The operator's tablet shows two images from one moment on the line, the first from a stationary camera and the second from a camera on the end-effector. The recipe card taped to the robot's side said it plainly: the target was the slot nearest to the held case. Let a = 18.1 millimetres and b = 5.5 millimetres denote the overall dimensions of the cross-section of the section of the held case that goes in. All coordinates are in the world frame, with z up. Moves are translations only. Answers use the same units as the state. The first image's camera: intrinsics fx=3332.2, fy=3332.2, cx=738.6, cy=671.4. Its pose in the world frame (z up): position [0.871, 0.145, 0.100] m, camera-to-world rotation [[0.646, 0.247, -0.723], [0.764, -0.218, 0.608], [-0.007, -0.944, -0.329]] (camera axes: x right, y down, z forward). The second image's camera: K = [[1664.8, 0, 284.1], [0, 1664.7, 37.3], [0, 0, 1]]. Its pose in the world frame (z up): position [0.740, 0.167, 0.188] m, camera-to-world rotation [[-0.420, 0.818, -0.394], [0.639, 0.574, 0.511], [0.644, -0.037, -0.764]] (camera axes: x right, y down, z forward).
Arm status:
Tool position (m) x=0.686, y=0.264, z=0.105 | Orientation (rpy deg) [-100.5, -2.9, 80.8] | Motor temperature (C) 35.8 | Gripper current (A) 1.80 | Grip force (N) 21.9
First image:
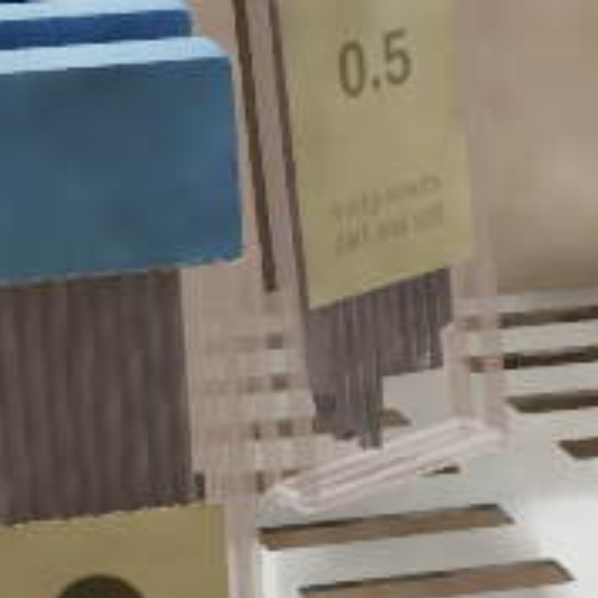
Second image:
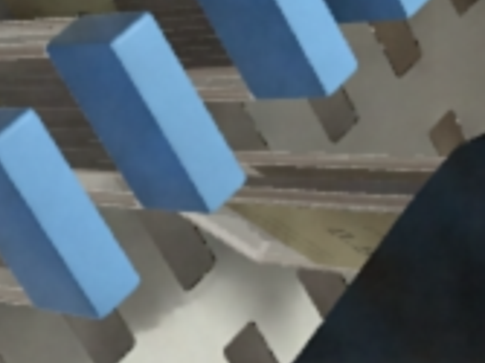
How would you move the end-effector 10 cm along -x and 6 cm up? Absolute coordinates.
x=0.586, y=0.264, z=0.165
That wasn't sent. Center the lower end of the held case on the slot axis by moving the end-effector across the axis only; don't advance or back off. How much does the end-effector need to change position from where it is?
x=0.003, y=-0.003, z=0.000
